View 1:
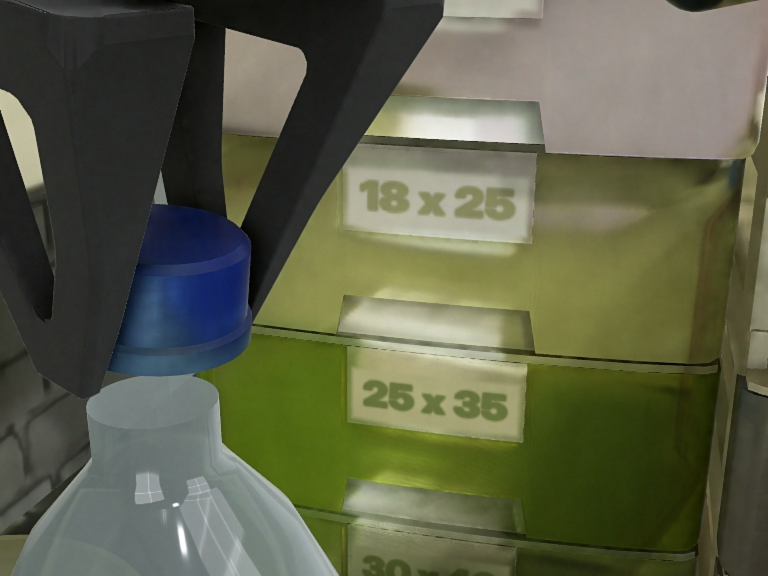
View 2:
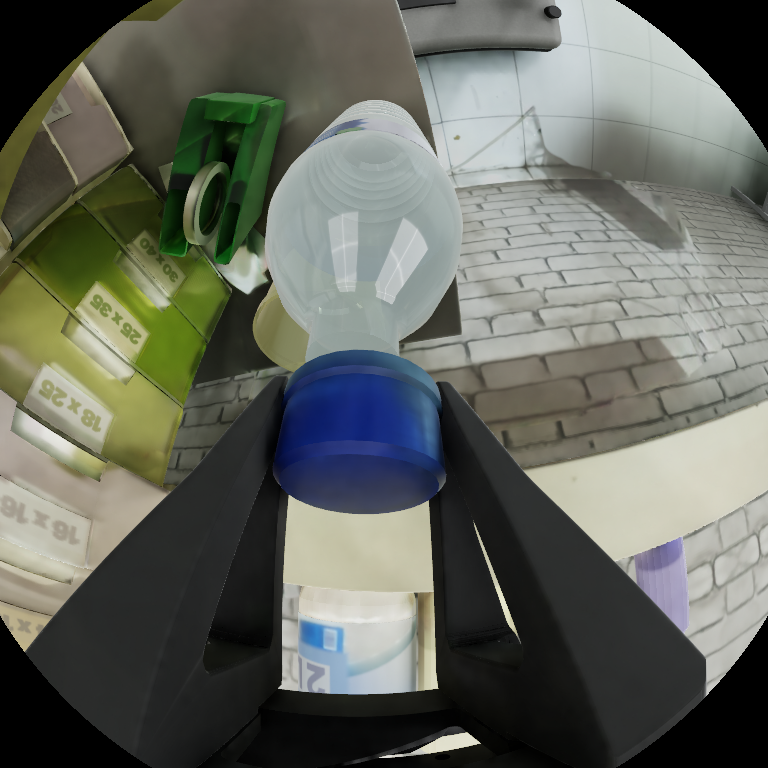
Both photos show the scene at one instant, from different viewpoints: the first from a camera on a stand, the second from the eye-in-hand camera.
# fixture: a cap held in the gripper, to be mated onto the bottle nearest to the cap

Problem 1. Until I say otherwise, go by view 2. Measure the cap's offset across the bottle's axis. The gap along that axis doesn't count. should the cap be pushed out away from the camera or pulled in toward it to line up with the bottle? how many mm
pushed out away from the camera, 6.9 mm

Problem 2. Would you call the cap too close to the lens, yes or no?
Yes

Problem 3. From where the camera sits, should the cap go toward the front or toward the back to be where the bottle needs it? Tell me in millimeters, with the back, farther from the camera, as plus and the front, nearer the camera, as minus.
+6.9 mm

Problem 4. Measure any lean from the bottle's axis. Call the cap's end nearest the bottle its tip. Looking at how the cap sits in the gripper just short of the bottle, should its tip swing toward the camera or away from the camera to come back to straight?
Its tip should swing 7.8° toward the camera.

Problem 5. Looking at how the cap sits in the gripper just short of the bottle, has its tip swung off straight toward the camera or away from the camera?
Its tip has swung 7.8° away from the camera.

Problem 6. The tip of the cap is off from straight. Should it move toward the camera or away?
toward

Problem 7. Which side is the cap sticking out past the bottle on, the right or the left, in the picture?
right
